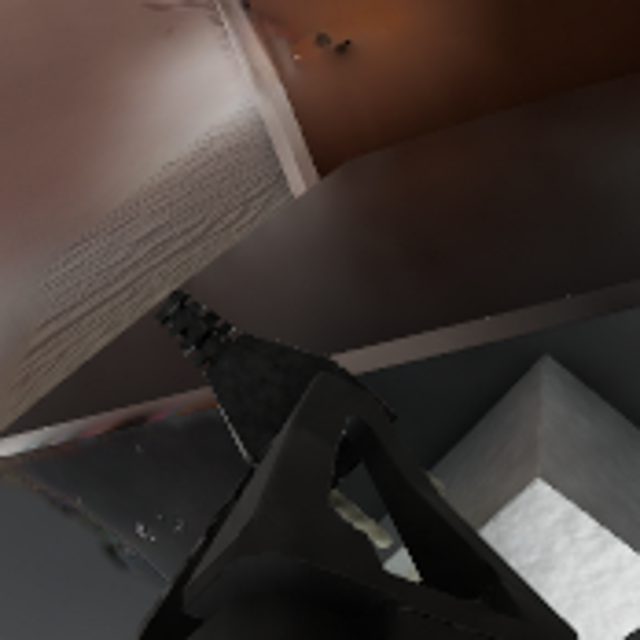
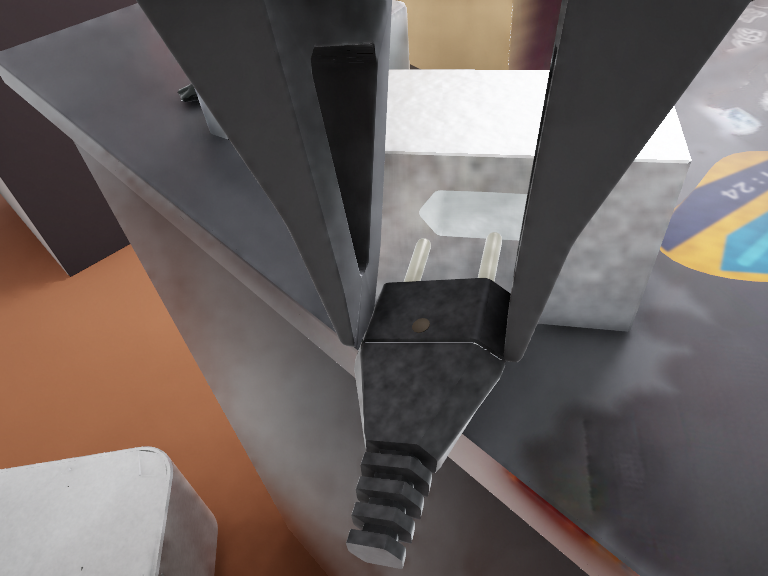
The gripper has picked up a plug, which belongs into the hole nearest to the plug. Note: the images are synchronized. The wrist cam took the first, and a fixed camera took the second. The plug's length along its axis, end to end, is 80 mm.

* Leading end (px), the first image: x=415, y=520
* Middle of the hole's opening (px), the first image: x=408, y=555
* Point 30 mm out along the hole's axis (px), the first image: x=311, y=485
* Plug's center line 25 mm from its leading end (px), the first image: x=340, y=455
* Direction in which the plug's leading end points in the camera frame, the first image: [0.75, 0.66, 0.05]
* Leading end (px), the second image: x=459, y=237
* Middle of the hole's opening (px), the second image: x=486, y=216
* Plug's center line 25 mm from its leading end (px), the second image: x=440, y=310
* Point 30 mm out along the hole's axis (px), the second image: x=476, y=301
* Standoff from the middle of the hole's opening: 4 mm
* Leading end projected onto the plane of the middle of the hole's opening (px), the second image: x=460, y=228
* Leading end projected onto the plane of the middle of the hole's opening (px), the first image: x=427, y=529
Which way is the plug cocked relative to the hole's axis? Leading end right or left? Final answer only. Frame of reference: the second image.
Right
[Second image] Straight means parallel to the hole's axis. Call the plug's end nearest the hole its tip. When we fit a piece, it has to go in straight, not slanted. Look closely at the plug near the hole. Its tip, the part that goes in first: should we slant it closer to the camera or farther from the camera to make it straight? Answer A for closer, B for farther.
B
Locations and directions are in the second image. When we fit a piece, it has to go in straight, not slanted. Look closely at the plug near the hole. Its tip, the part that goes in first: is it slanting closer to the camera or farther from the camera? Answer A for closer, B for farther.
A
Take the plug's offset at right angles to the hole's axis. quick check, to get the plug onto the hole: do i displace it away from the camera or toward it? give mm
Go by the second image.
toward the camera, 5 mm
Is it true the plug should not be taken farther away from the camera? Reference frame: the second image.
Yes
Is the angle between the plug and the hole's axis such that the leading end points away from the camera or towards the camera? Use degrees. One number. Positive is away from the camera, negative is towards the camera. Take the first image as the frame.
1
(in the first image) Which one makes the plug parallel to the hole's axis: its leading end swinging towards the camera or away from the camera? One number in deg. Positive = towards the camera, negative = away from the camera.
1
